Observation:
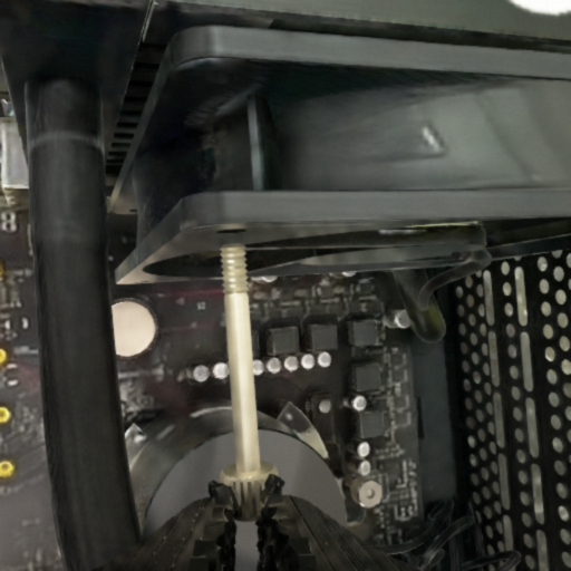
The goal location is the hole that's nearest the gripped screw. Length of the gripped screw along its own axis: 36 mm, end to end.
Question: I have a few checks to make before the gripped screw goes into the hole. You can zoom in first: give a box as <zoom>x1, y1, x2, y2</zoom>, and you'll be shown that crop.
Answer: <zoom>60, 170, 360, 470</zoom>
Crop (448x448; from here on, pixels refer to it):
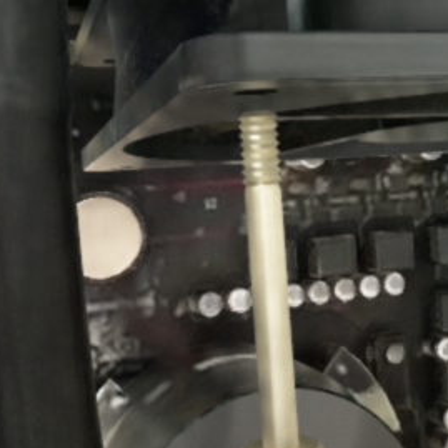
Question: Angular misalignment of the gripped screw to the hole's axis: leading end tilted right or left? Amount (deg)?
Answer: 0°
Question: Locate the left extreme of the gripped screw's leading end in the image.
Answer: (237, 112)
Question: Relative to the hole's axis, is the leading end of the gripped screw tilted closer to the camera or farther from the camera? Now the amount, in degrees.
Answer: 3° closer
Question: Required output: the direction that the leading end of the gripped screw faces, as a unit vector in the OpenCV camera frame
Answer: [-0.07, -1.00, -0.04]
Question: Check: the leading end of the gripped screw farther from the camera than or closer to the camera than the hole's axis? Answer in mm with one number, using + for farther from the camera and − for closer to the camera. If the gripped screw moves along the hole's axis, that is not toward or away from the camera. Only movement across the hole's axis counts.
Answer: -1.7
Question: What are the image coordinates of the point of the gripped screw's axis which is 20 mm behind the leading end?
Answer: (273, 335)
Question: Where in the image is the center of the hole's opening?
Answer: (256, 91)
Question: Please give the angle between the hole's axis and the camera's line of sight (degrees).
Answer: 84
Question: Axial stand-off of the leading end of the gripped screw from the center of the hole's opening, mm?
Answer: 1.9 mm
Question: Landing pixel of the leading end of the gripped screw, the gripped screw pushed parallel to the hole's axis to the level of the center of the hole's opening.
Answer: (255, 89)
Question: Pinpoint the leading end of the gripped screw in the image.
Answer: (257, 111)
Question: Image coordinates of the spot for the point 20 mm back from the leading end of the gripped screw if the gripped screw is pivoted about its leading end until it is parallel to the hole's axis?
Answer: (273, 338)
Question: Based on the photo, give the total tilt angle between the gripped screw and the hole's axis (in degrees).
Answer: 3
